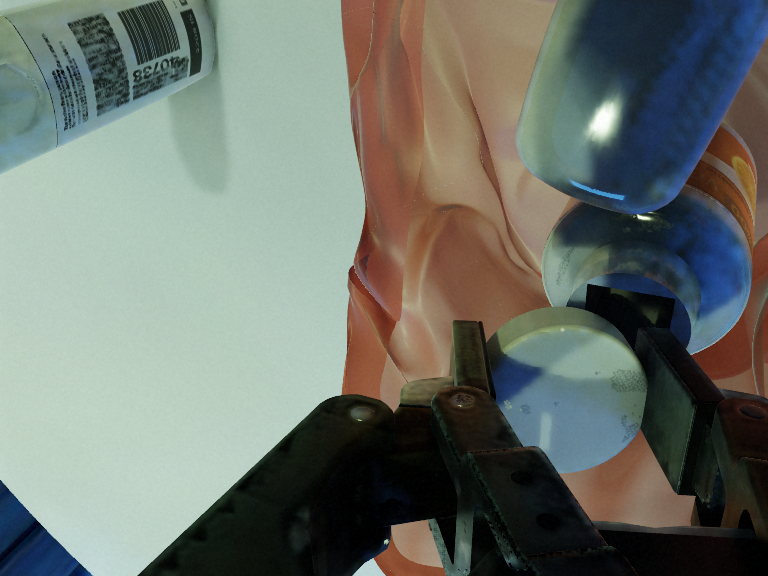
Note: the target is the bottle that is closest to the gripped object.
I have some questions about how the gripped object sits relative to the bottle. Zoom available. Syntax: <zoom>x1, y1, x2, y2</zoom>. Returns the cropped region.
<zoom>378, 130, 768, 520</zoom>
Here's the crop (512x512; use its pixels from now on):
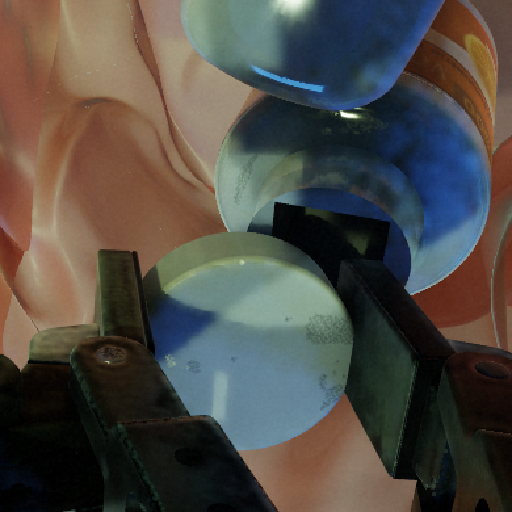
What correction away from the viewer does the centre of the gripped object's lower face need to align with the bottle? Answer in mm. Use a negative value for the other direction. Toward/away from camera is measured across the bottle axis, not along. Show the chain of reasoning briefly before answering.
Leading end at (231, 328), bottle at (324, 256)
Gap along the axis ≈ 20.8 mm
Pushed straight on, it lands at (256, 265)
Its miss has a component of 30.8 px away from the viewer
Scale that way ≈ 4.02 px/mm
Offset = 30.8 / 4.02 = 7.7 mm
Final answer: -7.7
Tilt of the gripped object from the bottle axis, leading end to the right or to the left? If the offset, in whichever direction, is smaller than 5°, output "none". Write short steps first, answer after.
Leading end at (231, 328)
10 mm back along its center line: (241, 356)
If it were straight, that would be at (217, 362)
The difference has a component of 20.0 px to the right
At about 5.83 px/mm, that's 20.0 / 5.83 = 3.4 mm
Its back end leans asin(3.4 / 10) = 20° that way, so its leading end points to the left
Final answer: left
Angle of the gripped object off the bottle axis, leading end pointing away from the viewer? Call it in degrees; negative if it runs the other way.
16
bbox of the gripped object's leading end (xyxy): [126, 231, 338, 417]
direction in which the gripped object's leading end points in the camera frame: [0.06, -0.36, 0.93]
